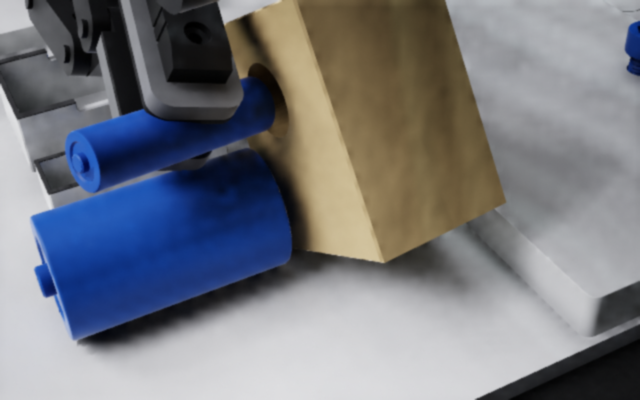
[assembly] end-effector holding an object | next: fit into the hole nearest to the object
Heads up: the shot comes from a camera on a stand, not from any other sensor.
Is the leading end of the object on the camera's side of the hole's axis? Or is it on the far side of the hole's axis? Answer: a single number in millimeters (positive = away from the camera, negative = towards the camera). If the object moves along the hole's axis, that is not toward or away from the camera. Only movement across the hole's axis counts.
-0.3
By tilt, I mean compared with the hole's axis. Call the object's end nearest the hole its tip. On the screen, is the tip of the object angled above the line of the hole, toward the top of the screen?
No
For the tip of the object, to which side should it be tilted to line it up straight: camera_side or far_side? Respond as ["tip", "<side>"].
["tip", "camera_side"]
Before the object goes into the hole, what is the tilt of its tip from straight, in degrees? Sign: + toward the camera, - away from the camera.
-14°
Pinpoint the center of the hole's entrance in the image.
[267, 100]
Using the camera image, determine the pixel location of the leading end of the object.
[258, 103]
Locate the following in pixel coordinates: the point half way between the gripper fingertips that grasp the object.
[177, 112]
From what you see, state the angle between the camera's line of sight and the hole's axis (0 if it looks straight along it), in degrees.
66°
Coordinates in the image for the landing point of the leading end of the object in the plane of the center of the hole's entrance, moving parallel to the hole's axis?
[267, 99]
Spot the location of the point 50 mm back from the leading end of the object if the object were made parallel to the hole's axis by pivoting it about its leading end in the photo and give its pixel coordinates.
[67, 175]
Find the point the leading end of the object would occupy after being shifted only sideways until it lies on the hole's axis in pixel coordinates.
[258, 104]
